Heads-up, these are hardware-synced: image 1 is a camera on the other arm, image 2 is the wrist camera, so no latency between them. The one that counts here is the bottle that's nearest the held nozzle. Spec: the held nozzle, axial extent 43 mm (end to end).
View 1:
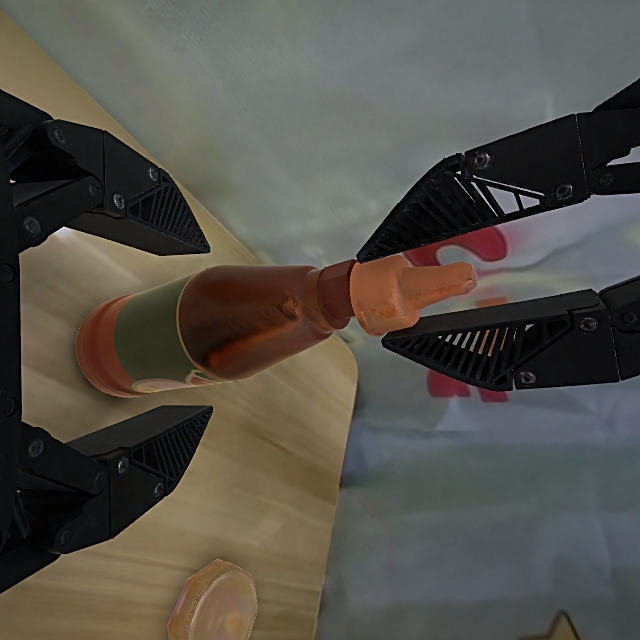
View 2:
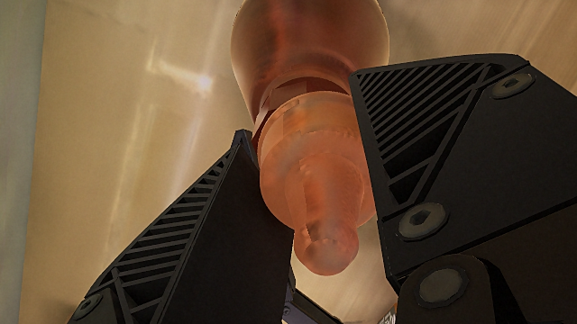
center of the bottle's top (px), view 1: [362, 287]
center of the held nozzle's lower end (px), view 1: [368, 298]
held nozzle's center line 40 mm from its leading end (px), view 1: [468, 277]
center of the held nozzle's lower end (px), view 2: [322, 151]
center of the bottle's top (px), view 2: [300, 146]
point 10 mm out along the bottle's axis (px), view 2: [299, 165]
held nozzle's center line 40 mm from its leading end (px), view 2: [328, 252]
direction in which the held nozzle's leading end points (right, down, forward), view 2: [0.04, -0.47, 0.88]
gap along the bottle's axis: 3 mm
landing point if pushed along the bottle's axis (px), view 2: [322, 145]
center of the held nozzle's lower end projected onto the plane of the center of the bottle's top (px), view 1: [362, 299]
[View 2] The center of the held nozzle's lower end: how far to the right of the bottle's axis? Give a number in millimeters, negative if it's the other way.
6
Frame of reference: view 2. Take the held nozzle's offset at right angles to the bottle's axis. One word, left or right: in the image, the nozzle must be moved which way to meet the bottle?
left
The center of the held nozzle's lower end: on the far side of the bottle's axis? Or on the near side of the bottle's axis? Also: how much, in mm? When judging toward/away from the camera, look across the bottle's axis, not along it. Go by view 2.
0 mm
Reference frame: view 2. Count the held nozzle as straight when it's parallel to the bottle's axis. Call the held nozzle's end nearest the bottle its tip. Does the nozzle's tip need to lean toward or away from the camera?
It needs to lean toward the camera.
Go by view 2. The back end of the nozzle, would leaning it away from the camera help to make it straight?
Yes
